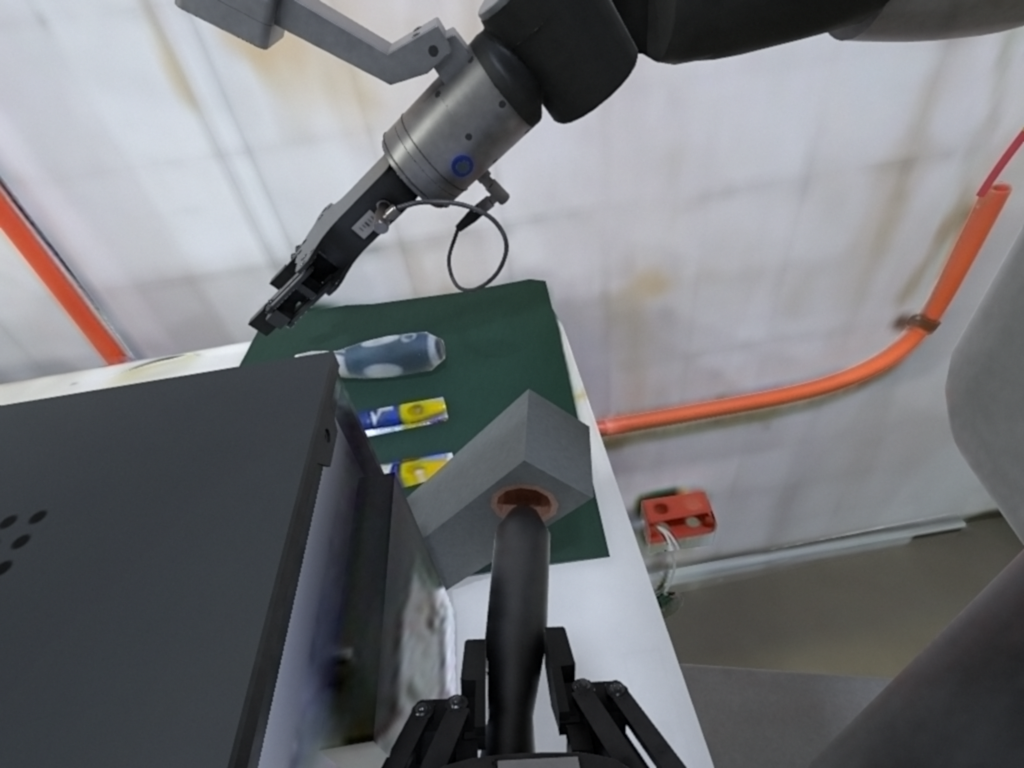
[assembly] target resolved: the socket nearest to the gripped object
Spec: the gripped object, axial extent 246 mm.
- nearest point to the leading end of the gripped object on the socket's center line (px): x=524, y=507
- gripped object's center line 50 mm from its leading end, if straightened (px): x=516, y=629

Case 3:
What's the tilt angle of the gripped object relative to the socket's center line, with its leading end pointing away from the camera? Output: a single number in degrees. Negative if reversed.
0

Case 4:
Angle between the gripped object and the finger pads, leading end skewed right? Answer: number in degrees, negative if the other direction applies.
7
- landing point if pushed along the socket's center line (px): x=523, y=512
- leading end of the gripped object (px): x=523, y=514

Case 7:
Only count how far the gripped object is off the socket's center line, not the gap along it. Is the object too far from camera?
Yes

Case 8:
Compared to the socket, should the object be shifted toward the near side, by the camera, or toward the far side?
Toward the near side, 5.4 mm.
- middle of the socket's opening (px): x=524, y=505
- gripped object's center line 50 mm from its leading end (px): x=516, y=629
